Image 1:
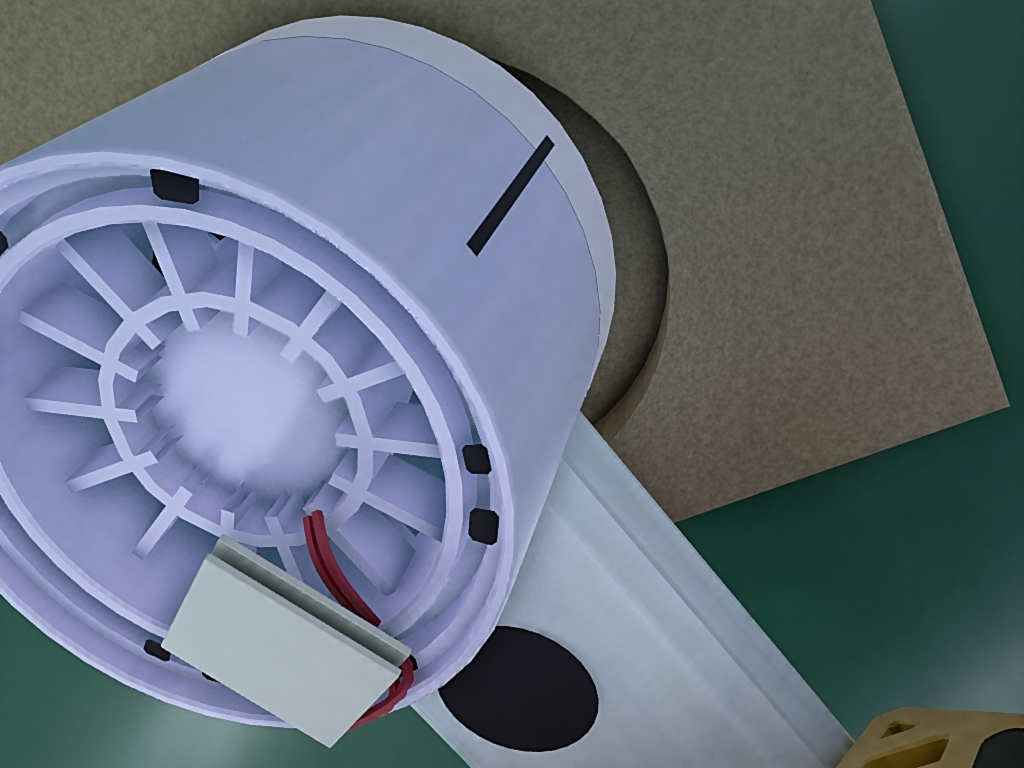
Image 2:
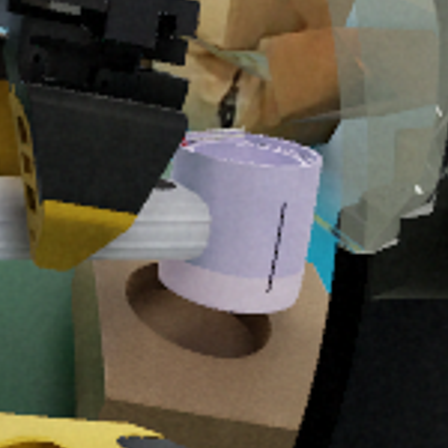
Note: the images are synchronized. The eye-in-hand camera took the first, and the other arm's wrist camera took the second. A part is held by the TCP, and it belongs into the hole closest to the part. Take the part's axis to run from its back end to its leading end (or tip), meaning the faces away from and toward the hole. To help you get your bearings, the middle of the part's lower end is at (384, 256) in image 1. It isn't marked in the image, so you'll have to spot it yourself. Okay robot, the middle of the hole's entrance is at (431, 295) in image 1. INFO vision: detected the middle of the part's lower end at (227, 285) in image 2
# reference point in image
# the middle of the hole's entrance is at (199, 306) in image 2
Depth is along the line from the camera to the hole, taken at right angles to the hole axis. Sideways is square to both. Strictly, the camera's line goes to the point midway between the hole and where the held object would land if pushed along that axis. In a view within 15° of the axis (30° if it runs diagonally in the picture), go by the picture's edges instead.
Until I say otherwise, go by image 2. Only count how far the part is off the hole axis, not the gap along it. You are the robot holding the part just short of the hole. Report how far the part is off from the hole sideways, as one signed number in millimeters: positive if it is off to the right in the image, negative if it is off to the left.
+8.7 mm
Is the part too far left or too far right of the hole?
right
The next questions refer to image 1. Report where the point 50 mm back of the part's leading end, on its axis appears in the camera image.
(207, 457)
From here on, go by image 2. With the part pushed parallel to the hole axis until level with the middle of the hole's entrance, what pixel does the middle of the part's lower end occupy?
(218, 309)
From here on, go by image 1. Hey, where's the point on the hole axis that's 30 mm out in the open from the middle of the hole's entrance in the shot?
(384, 363)
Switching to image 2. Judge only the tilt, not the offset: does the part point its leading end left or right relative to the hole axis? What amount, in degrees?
right, 9°
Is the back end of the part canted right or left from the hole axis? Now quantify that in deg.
left, 9°
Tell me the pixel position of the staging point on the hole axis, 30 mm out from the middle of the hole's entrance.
(221, 239)
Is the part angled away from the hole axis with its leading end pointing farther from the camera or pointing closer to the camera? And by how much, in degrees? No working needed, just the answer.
closer, 8°
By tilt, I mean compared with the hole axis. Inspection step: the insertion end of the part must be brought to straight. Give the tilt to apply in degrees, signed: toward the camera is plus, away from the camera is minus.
-8°
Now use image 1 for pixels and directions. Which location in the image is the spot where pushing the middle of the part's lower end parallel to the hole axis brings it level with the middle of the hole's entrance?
(401, 238)
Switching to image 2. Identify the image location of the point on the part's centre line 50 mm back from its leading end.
(247, 158)
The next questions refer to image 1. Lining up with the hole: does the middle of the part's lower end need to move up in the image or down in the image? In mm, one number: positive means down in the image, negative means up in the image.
8.4
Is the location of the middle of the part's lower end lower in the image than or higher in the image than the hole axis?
higher
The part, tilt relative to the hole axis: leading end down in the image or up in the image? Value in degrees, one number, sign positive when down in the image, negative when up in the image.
-9
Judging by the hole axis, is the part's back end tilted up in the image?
no
